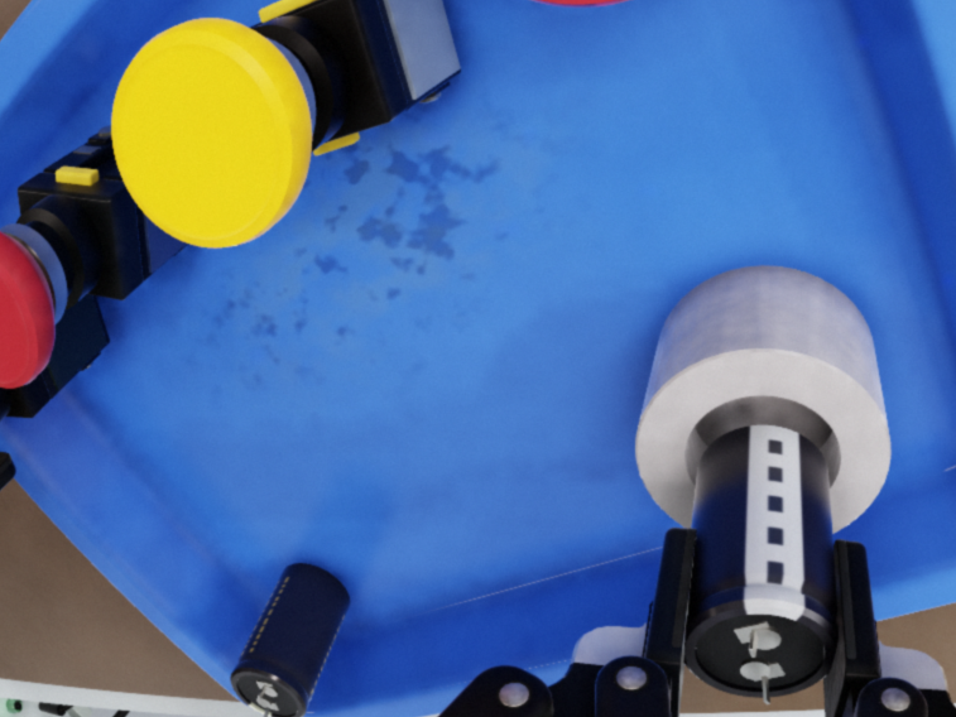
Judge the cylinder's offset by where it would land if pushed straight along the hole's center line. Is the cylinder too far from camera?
Yes
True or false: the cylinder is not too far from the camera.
False
